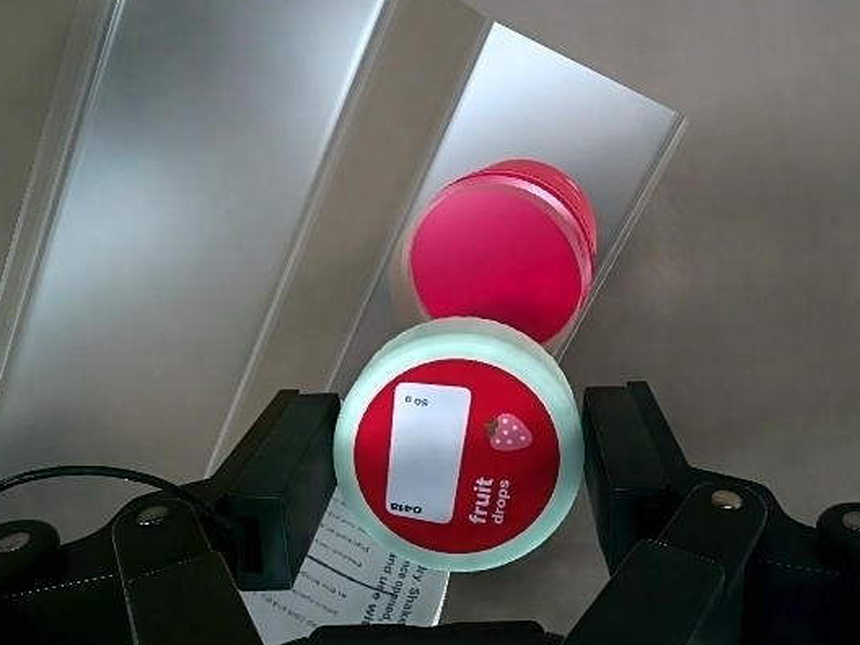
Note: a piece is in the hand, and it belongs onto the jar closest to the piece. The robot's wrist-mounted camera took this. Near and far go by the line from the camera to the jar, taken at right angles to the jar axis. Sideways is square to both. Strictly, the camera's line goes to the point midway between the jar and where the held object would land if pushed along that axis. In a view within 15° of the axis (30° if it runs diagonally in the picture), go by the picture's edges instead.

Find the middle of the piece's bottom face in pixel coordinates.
(463, 428)
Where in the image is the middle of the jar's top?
(483, 287)
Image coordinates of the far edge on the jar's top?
(443, 369)
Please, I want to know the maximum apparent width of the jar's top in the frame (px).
195
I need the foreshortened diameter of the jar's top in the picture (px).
186
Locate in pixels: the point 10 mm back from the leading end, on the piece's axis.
(460, 444)
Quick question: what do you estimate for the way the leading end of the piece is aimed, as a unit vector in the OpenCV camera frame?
[0.00, -0.16, 0.99]
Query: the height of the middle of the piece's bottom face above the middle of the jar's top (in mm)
9
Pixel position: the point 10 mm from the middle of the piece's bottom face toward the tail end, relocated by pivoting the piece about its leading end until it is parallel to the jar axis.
(455, 447)
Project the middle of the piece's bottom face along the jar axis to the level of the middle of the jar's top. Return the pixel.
(470, 411)
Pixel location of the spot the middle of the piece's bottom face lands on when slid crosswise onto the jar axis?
(477, 297)
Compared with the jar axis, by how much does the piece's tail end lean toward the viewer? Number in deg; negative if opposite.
7
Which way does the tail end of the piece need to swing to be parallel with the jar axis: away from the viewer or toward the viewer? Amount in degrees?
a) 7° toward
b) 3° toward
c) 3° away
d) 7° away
d
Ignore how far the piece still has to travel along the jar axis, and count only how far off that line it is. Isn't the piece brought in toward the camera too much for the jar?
No
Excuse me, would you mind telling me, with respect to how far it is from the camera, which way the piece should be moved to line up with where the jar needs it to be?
Nearer the camera
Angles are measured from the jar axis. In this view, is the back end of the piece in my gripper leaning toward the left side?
No
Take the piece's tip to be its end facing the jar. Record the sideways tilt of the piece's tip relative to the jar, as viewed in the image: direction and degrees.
Left, 5°
